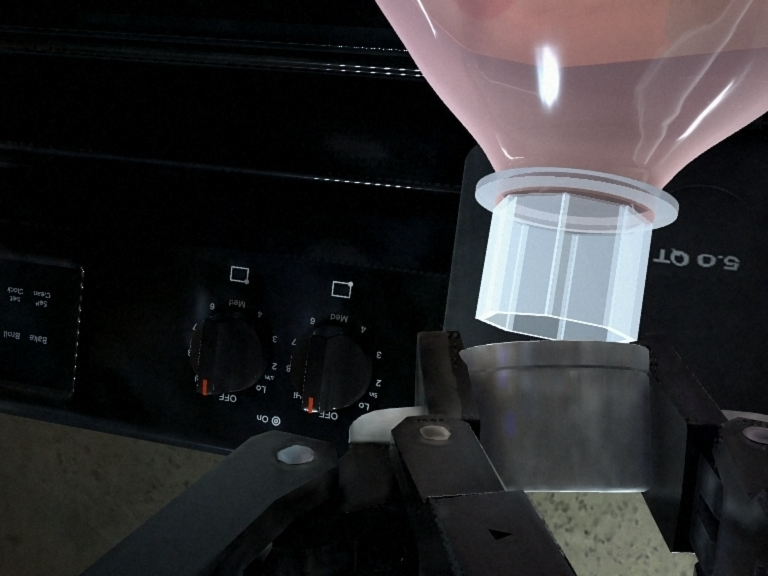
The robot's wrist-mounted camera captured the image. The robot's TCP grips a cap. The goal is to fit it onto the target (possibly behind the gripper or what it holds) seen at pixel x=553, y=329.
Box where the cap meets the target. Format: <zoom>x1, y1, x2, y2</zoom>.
<zoom>350, 220, 680, 550</zoom>
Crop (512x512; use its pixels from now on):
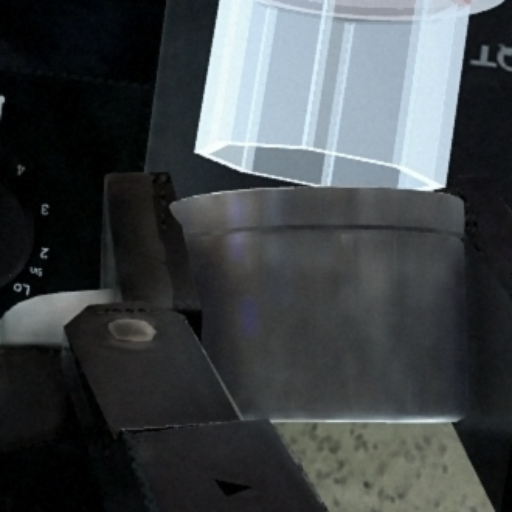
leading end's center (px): (311, 203)
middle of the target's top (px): (315, 170)
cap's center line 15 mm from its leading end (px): (317, 341)
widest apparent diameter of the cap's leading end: 296 px
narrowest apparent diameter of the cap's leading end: 42 px
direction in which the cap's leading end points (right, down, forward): [0.00, -0.98, 0.22]
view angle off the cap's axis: 82°
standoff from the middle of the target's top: 3 mm
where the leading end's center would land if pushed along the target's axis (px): (315, 176)

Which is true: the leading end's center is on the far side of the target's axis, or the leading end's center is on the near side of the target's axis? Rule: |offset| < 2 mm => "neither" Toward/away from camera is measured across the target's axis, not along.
far side

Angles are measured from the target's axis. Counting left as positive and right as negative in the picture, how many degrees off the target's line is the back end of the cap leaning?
-10°

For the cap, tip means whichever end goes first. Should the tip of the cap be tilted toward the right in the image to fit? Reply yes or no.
yes
